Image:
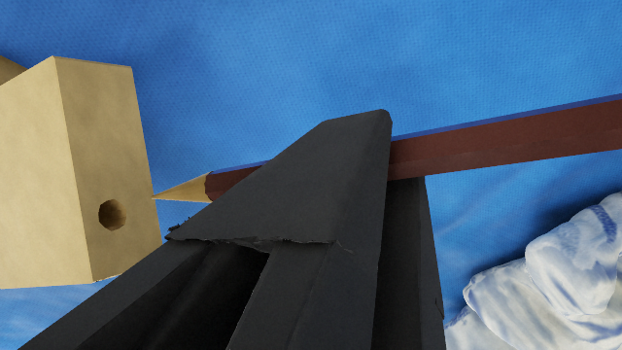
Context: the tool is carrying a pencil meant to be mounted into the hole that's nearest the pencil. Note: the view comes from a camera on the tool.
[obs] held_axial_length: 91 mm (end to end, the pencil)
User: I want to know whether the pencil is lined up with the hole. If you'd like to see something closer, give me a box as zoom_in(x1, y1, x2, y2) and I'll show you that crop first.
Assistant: zoom_in(70, 90, 310, 330)
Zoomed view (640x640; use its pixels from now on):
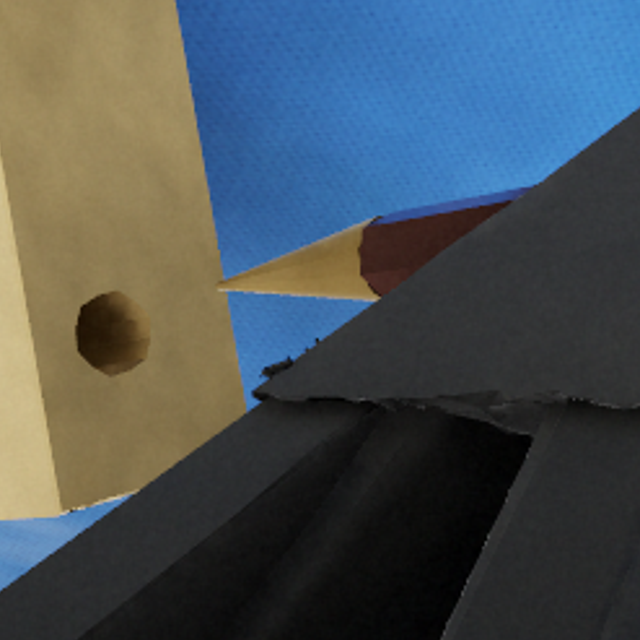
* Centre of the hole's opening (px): [114, 333]
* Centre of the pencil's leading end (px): [218, 286]
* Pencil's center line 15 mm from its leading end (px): [343, 265]
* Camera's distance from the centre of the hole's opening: 12.6 cm
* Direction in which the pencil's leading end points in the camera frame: [-0.84, 0.13, 0.52]
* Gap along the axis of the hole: 17.9 mm
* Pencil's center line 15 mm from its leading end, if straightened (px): [340, 260]
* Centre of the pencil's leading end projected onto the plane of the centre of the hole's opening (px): [95, 312]

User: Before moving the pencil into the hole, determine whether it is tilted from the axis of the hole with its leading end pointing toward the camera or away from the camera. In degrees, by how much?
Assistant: Toward, 1.1°

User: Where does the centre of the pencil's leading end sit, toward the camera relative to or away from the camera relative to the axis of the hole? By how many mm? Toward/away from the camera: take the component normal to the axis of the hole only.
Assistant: Toward, 1.4 mm

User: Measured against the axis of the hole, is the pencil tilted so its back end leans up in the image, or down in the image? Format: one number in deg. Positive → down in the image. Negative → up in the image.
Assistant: 1.9

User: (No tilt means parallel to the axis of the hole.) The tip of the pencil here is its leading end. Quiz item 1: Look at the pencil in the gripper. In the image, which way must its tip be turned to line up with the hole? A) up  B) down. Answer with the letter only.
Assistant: B
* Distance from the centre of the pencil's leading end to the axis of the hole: 2.6 mm
